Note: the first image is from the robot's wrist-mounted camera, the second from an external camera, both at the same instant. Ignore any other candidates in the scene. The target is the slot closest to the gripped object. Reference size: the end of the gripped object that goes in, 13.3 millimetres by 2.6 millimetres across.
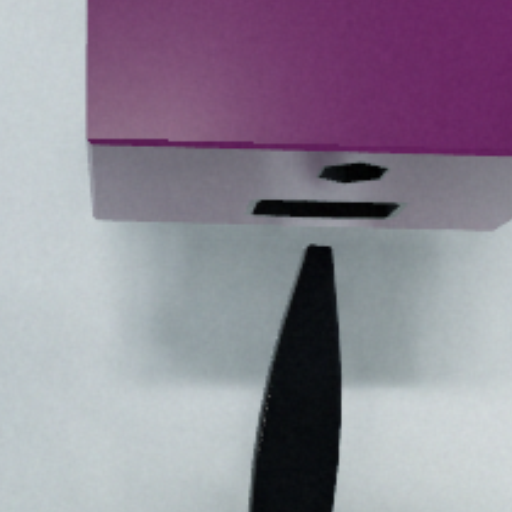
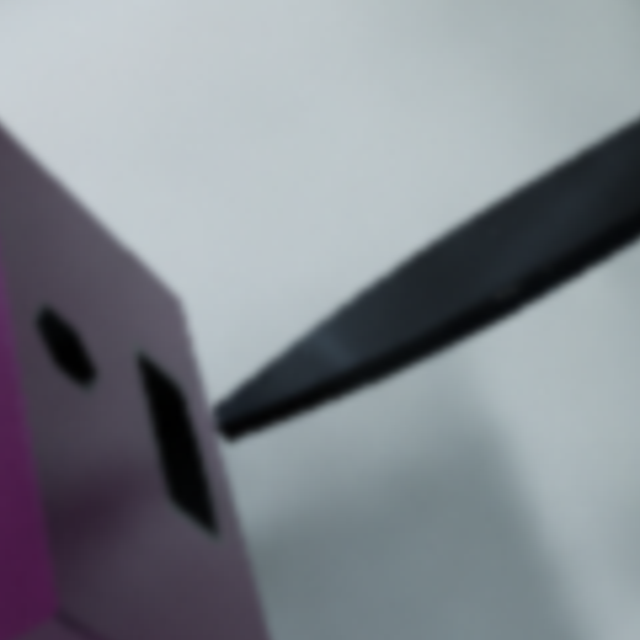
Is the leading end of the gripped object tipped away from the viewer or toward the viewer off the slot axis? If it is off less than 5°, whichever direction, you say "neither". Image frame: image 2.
neither
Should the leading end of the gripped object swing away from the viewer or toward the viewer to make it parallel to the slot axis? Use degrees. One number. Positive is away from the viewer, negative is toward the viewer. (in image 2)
-2
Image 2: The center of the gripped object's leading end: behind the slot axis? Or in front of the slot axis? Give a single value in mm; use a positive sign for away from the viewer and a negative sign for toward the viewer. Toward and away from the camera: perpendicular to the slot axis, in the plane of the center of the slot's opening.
0.1
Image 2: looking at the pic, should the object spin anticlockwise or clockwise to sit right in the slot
anticlockwise
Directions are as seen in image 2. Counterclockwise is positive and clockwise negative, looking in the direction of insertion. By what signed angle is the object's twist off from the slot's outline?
-13°
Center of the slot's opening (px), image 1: (323, 209)
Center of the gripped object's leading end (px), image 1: (317, 246)
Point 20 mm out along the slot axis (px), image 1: (311, 370)
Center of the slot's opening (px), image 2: (178, 443)
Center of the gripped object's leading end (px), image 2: (219, 426)
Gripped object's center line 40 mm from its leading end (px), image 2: (613, 190)
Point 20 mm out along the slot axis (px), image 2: (360, 333)
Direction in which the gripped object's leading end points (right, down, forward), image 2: [-0.81, 0.45, 0.38]
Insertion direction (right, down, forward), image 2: [-0.82, 0.46, 0.35]
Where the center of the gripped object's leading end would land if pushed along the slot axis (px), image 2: (181, 448)
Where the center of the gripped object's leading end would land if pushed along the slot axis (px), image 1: (320, 210)
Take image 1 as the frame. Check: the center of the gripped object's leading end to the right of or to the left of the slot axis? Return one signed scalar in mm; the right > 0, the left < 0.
-0.4
